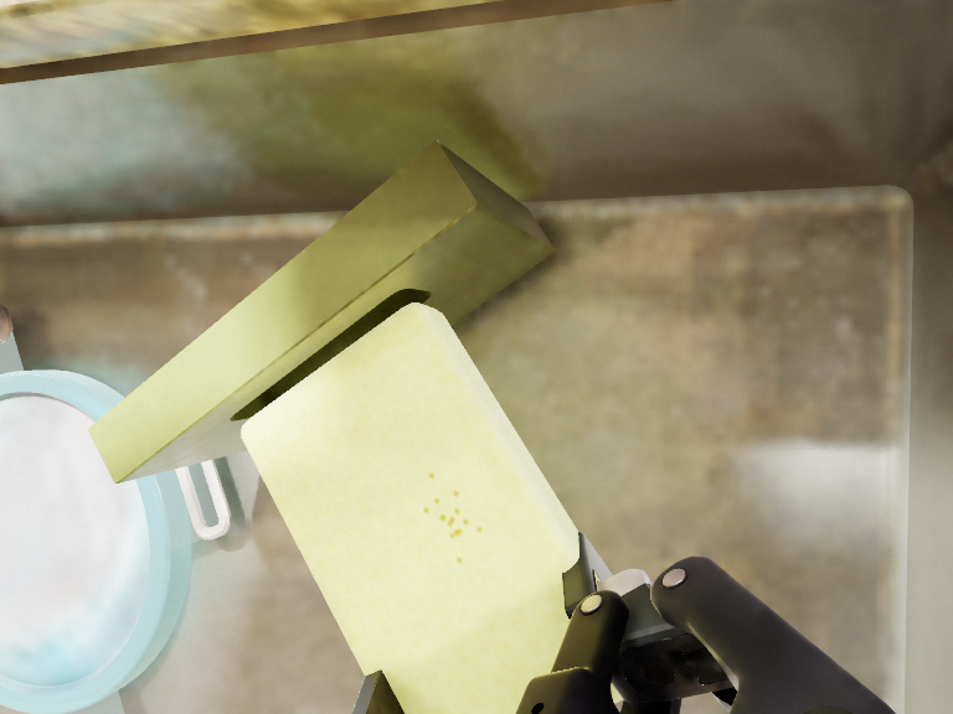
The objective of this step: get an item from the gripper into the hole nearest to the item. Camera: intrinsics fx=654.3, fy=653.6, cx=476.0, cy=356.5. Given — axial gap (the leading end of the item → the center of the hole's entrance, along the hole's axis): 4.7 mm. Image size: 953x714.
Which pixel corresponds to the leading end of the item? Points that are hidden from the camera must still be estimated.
(336, 365)
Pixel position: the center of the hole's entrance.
(331, 357)
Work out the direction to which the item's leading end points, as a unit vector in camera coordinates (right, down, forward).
[-0.52, -0.83, 0.21]
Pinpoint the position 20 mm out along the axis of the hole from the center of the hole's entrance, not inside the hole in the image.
(363, 412)
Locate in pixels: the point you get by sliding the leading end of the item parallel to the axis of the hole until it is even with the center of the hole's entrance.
(328, 351)
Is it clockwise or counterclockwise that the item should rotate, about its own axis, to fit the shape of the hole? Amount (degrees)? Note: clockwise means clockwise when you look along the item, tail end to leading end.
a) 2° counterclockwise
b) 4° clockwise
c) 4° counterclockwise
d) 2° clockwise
c
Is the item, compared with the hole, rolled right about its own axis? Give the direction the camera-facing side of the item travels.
Yes
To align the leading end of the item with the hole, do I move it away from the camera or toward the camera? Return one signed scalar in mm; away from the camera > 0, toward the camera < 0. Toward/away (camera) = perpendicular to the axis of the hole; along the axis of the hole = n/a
+6.5
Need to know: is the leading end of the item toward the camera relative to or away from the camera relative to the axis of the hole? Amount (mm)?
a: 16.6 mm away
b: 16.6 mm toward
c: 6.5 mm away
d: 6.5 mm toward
d
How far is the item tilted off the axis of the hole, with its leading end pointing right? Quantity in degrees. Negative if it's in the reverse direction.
+1
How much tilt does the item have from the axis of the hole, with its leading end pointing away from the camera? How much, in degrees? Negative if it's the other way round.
+3
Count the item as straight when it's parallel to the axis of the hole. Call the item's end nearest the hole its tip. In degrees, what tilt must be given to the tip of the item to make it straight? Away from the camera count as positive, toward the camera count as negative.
-3°
